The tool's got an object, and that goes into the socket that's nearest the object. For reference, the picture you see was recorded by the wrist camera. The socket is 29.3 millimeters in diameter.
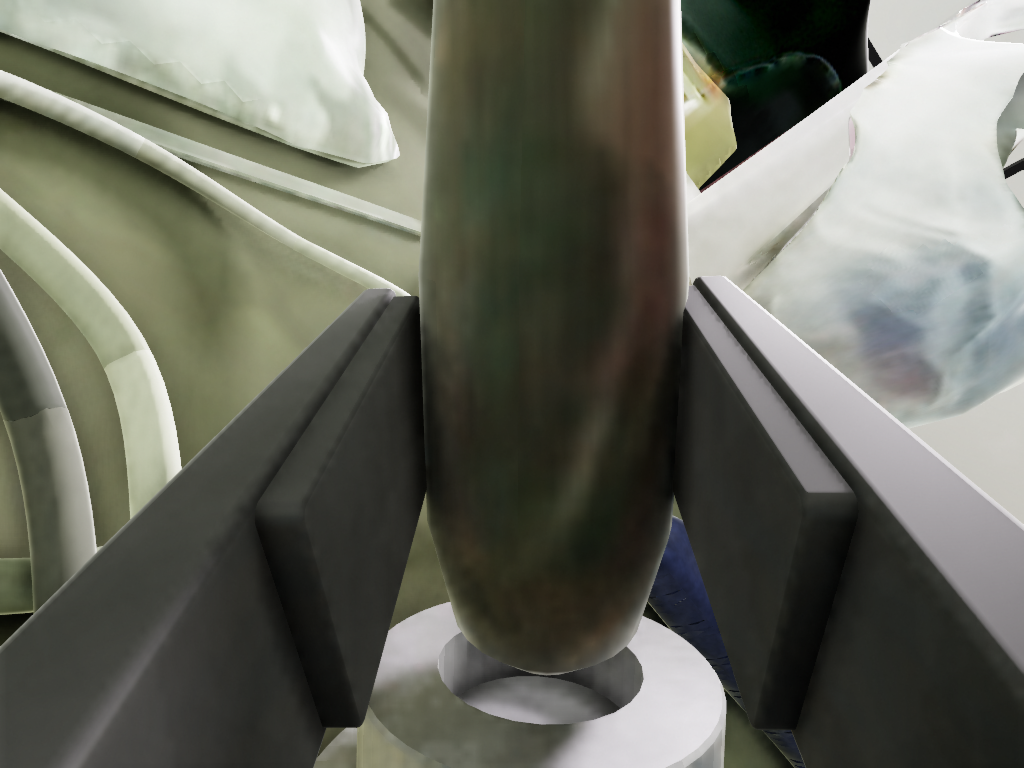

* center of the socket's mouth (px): [539, 661]
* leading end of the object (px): [545, 643]
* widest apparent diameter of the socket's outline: 205 px
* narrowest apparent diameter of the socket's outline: 107 px
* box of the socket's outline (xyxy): [437, 616, 642, 724]
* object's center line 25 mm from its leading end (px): [548, 486]
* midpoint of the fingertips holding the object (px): [544, 370]
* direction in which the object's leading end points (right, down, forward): [0.00, 0.96, 0.28]
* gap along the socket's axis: 2.7 mm
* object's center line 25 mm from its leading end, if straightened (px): [551, 471]
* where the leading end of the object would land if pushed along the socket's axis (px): [544, 661]
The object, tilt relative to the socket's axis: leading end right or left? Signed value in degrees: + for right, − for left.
1
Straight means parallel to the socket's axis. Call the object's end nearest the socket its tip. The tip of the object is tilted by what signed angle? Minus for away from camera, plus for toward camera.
-15°
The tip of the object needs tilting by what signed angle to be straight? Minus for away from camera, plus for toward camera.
+15°
